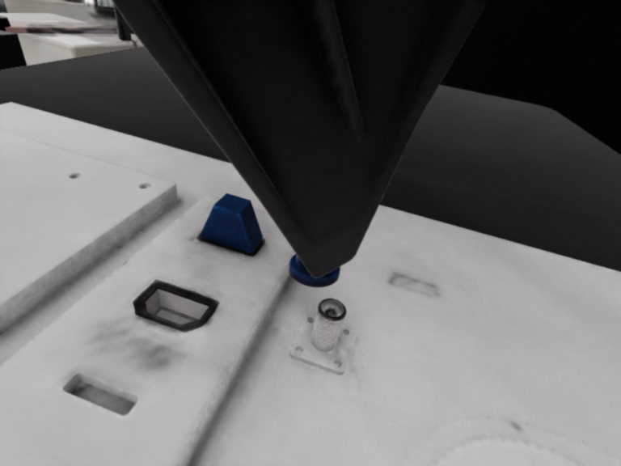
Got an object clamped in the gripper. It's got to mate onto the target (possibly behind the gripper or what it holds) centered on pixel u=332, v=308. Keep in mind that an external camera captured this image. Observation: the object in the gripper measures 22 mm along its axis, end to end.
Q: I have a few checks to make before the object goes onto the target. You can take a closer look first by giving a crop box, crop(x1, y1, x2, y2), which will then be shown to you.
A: crop(270, 230, 410, 370)
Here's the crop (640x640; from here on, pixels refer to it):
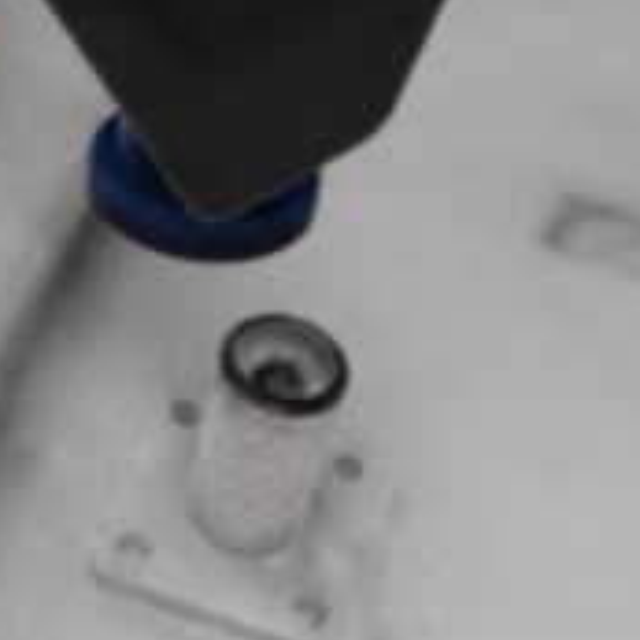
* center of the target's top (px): (285, 359)
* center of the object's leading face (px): (200, 197)
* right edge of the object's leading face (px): (314, 220)
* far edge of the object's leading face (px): (219, 139)
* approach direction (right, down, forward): [-0.15, 0.80, 0.58]
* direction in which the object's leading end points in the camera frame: [-0.12, 0.88, 0.46]
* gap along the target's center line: 9.1 mm
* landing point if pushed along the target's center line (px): (178, 298)
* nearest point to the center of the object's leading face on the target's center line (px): (314, 258)
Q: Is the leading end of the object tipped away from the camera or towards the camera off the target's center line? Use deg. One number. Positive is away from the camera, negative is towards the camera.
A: -7.8
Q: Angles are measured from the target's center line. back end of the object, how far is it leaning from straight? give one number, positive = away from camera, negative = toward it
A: +7.8°
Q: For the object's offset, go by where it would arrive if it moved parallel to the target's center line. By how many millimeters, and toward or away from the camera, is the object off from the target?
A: 2.8 mm away from the camera.
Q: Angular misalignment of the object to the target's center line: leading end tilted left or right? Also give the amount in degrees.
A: 3.3° right
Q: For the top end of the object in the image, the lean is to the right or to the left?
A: left
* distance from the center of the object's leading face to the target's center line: 8.2 mm
